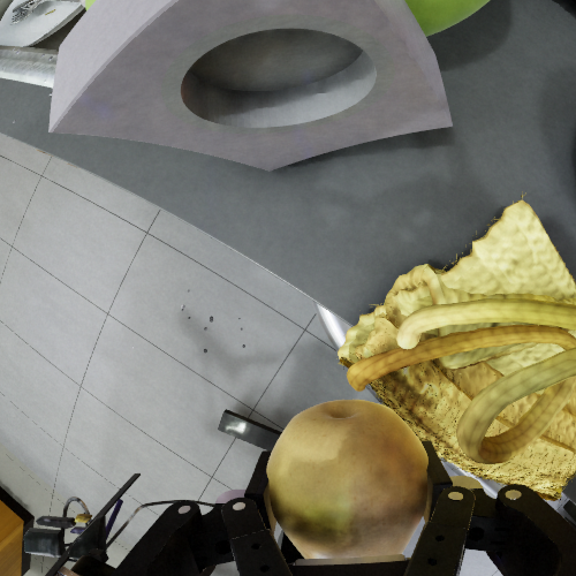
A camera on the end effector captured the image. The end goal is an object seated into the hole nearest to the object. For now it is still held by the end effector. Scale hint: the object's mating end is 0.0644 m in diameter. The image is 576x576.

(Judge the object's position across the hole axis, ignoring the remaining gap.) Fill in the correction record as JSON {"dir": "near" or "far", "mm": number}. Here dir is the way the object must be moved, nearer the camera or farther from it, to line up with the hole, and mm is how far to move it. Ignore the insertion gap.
{"dir": "near", "mm": 13}
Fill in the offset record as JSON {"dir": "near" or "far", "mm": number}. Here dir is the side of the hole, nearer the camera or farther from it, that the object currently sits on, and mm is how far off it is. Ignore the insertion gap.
{"dir": "far", "mm": 13}
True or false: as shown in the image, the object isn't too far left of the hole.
True
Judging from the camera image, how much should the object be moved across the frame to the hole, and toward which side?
8 mm toward the left
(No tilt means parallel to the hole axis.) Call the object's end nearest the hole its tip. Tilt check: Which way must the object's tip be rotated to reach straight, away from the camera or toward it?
The tip must be rotated 1.6° away from the camera.
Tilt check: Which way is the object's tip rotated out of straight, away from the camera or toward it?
The tip is rotated 1.6° toward the camera.
